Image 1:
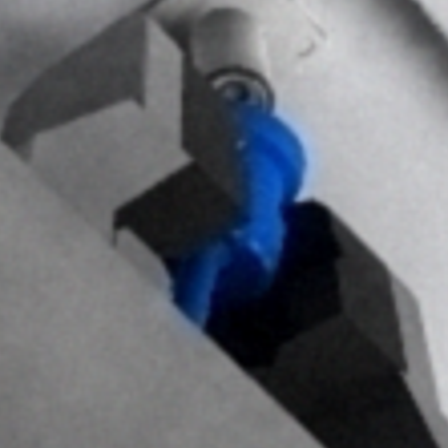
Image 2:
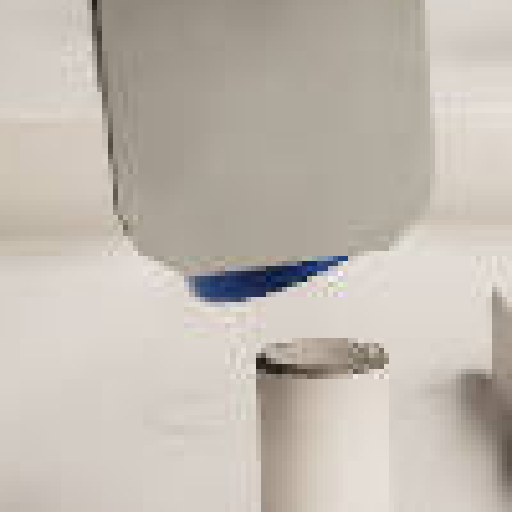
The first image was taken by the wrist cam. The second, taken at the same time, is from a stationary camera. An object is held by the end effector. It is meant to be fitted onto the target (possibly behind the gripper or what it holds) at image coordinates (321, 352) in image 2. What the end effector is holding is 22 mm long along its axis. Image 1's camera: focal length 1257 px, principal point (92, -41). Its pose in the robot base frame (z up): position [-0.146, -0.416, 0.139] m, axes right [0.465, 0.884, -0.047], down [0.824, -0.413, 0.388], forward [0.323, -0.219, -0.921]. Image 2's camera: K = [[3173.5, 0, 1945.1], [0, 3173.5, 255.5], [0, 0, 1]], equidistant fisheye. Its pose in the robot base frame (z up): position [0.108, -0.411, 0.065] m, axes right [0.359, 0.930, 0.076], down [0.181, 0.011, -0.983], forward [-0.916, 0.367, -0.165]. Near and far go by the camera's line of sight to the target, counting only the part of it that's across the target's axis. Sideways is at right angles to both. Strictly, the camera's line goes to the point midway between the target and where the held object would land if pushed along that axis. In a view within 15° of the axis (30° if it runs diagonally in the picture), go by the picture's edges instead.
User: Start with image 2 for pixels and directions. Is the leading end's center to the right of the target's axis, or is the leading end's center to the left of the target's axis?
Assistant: left
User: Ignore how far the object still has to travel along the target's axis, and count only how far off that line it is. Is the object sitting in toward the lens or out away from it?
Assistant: in
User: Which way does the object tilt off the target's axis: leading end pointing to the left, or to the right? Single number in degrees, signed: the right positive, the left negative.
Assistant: +21
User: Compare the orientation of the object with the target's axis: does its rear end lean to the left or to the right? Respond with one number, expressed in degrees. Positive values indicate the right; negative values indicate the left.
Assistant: -21
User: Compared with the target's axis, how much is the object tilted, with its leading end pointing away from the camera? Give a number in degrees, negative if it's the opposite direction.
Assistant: +5
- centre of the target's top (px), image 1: (234, 104)
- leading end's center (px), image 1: (234, 148)
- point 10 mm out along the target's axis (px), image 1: (240, 154)
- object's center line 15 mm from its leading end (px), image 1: (200, 265)
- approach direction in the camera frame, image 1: [0.05, -0.39, 0.92]
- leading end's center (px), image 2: (301, 251)
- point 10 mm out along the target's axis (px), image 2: (318, 187)
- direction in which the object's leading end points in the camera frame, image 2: [0.21, 0.89, 0.40]
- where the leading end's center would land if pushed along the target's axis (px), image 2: (303, 356)
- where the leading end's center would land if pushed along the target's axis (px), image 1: (231, 116)
